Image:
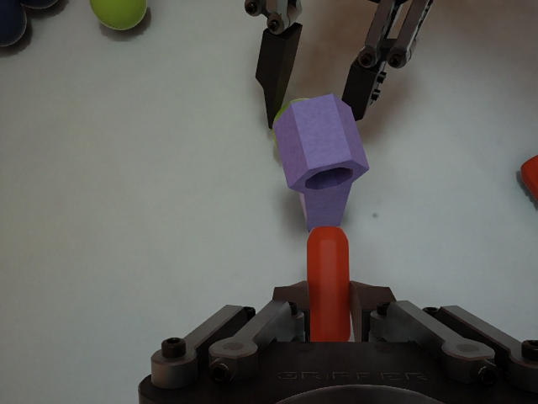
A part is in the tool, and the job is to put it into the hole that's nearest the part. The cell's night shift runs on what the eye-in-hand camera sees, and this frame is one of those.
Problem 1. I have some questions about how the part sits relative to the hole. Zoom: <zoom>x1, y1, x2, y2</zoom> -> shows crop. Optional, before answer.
<zoom>220, 110, 460, 350</zoom>
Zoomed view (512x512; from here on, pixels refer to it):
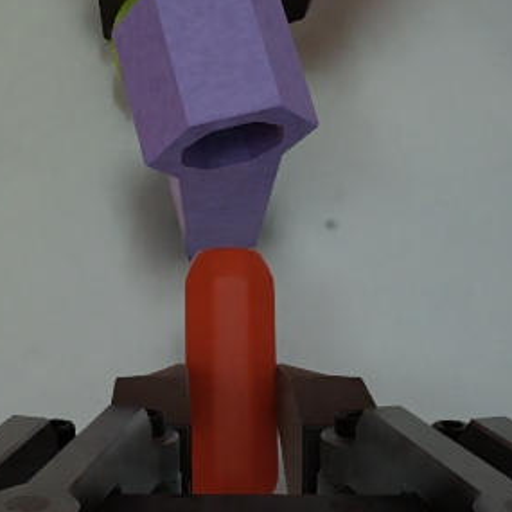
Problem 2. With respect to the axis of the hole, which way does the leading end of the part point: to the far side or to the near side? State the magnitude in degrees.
7° to the near side
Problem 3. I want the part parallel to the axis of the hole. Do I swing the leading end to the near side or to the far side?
Far side
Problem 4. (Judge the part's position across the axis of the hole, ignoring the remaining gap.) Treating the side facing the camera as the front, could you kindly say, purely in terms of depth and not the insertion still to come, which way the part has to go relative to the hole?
Toward the front
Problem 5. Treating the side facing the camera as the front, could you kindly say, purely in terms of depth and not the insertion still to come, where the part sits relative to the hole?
Behind it
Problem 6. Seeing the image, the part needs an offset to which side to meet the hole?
The right
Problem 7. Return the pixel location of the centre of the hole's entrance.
(232, 146)
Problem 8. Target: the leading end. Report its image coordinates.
(228, 251)
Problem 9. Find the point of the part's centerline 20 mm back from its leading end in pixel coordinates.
(230, 351)
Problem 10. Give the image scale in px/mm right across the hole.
5.2
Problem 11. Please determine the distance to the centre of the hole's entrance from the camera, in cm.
22.8 cm
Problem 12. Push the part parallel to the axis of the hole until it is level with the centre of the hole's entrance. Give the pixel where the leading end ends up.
(208, 175)
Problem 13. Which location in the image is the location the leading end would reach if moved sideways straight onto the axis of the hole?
(254, 225)
